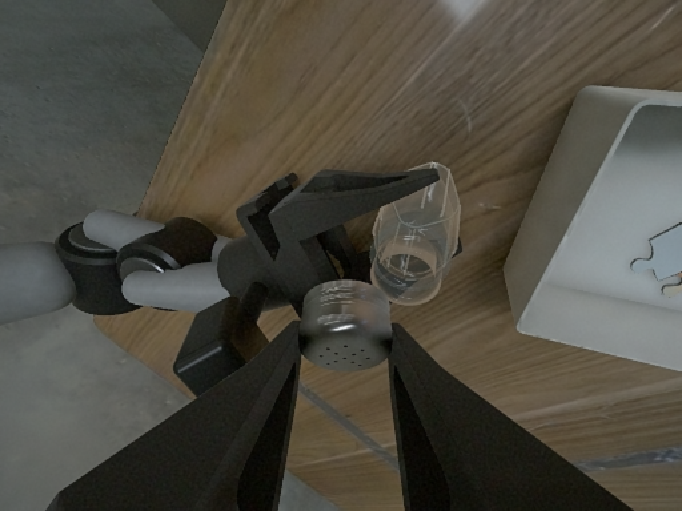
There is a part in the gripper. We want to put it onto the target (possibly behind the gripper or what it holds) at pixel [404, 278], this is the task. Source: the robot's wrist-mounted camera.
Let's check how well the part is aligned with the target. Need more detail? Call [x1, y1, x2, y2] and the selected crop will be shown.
[240, 200, 470, 430]
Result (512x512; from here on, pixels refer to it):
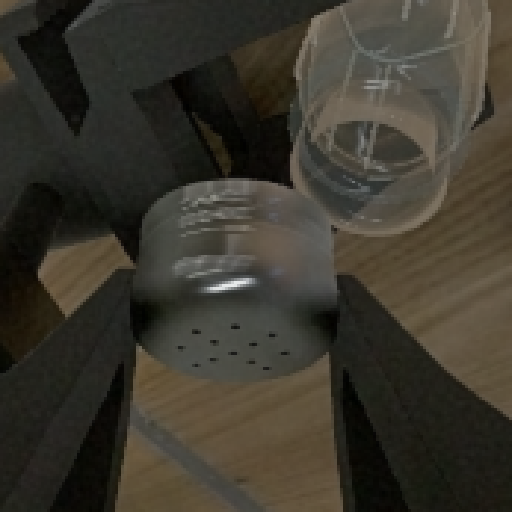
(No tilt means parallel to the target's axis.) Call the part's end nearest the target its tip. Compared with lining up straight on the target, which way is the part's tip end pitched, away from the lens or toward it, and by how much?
Toward the lens, 11°
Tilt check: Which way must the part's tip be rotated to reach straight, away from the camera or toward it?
The tip must be rotated 11° away from the camera.
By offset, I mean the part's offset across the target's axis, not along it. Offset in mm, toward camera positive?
-5.3 mm
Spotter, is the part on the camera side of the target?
No
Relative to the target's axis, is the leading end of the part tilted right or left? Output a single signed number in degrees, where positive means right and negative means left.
-17
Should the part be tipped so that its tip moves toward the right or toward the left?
Its tip should move toward the right.
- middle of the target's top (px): (366, 176)
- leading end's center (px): (236, 237)
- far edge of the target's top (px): (344, 231)
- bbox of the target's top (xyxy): [290, 109, 447, 235]
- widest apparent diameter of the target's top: 160 px
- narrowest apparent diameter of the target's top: 123 px
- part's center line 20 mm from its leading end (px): (233, 345)
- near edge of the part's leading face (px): (256, 179)
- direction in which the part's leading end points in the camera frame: [0.04, -0.73, 0.69]
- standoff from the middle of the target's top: 22.2 mm
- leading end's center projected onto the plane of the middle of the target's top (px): (268, 165)
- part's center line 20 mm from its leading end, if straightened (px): (199, 323)
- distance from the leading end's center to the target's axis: 19.5 mm
